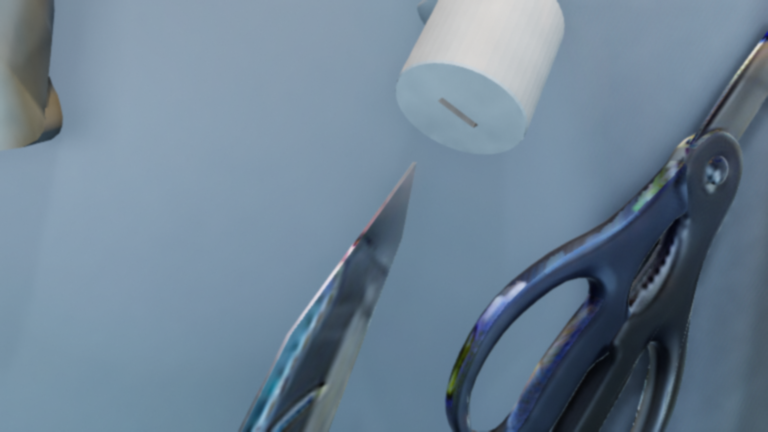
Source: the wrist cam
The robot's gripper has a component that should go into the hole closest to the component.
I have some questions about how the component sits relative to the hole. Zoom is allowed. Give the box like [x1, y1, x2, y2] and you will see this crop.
[270, 70, 580, 380]
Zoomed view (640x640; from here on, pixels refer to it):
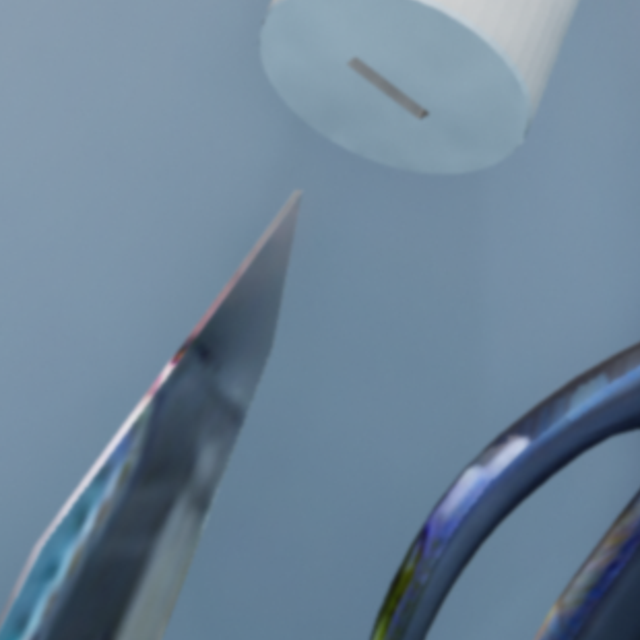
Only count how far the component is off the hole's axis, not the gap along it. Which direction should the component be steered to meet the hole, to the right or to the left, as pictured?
It should be steered to the right.
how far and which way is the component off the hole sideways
4.3 mm left
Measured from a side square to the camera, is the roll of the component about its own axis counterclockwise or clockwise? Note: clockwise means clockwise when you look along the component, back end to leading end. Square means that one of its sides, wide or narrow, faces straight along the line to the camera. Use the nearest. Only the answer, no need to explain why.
Clockwise
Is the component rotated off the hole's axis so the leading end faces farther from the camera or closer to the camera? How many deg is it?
4.4° closer
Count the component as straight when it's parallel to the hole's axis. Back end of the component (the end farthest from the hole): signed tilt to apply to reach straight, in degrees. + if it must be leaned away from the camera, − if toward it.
-4.4°
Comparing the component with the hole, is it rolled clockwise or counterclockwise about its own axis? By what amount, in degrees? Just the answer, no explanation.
12.9° clockwise
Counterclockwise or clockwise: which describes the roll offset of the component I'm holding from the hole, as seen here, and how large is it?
Clockwise, 12.9°.
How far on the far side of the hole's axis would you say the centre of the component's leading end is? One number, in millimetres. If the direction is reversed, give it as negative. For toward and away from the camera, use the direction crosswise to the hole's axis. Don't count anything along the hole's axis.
0.6
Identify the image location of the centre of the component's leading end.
(299, 189)
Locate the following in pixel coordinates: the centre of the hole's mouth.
(388, 88)
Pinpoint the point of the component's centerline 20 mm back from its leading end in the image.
(226, 353)
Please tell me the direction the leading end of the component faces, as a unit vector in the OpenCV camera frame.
[0.40, -0.87, 0.28]
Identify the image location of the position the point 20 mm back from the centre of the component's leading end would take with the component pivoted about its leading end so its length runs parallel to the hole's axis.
(224, 348)
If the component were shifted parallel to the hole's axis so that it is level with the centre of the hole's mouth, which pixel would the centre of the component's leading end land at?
(352, 76)
